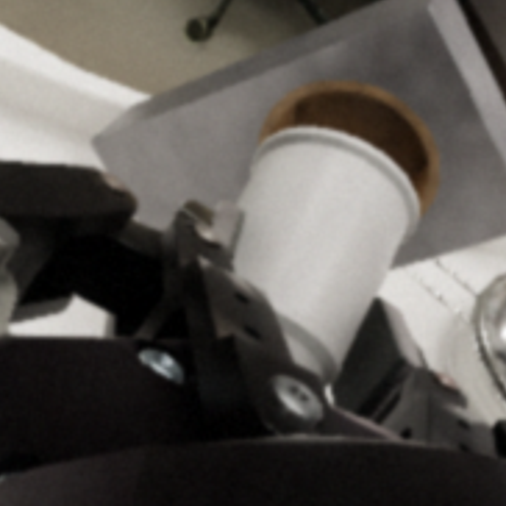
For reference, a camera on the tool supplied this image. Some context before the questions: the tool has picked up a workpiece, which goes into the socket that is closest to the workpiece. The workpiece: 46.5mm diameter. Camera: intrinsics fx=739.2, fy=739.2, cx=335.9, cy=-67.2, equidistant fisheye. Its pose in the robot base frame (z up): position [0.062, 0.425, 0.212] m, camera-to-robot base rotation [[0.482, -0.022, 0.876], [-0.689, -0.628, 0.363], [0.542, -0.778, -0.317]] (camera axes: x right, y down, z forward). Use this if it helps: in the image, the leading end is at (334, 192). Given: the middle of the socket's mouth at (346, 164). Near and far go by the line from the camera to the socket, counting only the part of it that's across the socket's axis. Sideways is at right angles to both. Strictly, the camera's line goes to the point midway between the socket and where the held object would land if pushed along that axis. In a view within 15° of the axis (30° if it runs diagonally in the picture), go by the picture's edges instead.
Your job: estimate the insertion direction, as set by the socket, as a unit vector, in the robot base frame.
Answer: [0.95, 0.31, 0.00]
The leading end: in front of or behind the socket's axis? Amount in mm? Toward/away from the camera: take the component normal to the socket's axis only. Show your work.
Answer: Leading end at (334, 192), socket at (346, 164)
Gap along the axis ≈ 19.1 mm
Pushed straight in, it lands at (351, 157)
Its miss has a component of 8.2 px toward the viewer
Scale that way ≈ 2.88 px/mm
Offset = 8.2 / 2.88 = 2.8 mm
Answer: in front, 2.8 mm
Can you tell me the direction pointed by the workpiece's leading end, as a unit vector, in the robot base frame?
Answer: [0.90, 0.35, 0.27]
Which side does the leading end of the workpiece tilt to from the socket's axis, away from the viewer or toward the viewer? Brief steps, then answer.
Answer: If it were straight, the workpiece would be seen about 35° from end-on
It's seen about 51° from end-on
Its rear end leans 51 - 35 = 16° away from the viewer, so its leading end points toward the viewer
Answer: toward
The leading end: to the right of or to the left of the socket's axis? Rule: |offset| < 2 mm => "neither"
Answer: neither
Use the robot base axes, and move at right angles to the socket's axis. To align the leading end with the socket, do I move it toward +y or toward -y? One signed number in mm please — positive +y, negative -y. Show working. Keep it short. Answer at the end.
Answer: Move to the right ≈ -0.3 mm, along [0.30, -0.93, 0.22]
Move away from the viewer ≈ 2.9 mm, along [0.07, -0.21, -0.98]
y: -0.3 × -0.93 + 2.9 × -0.21 = -0.3 mm
Answer: -0.3
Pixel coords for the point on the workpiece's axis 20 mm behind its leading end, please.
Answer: (307, 247)
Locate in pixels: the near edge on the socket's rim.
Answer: (378, 99)
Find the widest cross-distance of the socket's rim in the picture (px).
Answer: 164 px
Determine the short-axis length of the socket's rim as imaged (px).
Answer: 136 px
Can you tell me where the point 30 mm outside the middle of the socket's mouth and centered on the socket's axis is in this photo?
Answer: (319, 221)
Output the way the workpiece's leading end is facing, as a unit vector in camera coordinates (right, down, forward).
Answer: [0.34, -0.44, 0.83]
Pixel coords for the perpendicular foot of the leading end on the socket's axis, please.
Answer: (330, 199)
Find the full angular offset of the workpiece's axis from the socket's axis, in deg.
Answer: 16°
